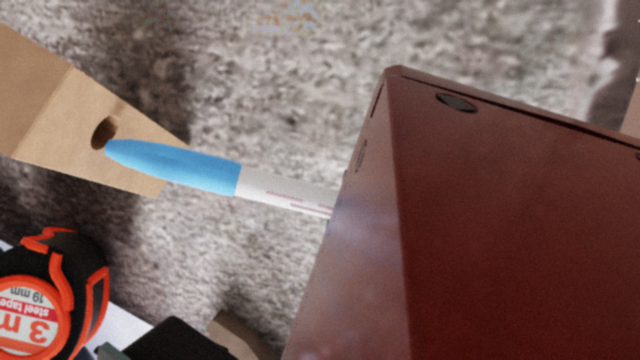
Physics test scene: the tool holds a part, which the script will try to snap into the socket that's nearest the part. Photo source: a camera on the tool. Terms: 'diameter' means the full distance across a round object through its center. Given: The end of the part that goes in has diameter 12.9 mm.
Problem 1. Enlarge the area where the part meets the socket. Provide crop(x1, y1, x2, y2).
crop(50, 80, 250, 280)
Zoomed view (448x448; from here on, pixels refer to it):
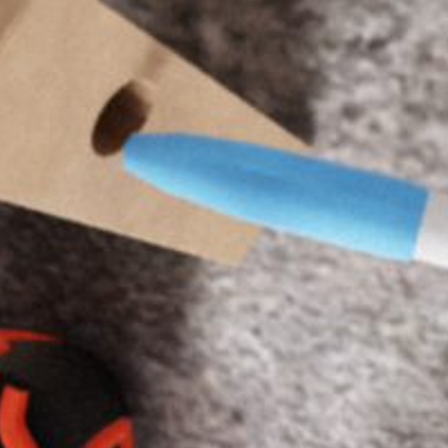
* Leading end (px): (122, 148)
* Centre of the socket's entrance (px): (123, 117)
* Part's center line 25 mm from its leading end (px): (278, 188)
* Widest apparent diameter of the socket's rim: 90 px
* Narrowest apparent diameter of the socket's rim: 43 px
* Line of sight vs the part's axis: 75°
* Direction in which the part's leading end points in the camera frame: [-0.96, -0.25, -0.12]
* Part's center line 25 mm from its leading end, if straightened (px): (252, 227)
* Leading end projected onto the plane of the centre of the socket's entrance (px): (105, 138)
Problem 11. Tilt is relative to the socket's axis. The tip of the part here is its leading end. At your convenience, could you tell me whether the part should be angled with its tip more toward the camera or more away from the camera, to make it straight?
Away
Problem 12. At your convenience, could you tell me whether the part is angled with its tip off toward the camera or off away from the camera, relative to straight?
Toward
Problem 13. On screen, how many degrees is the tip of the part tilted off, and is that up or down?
17°, down
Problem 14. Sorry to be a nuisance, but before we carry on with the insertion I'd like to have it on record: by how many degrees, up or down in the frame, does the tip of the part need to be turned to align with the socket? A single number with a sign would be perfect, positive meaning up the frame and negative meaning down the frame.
+17°
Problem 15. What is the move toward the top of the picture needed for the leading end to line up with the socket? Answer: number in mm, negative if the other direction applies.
+4
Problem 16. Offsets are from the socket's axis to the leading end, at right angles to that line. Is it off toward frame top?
No
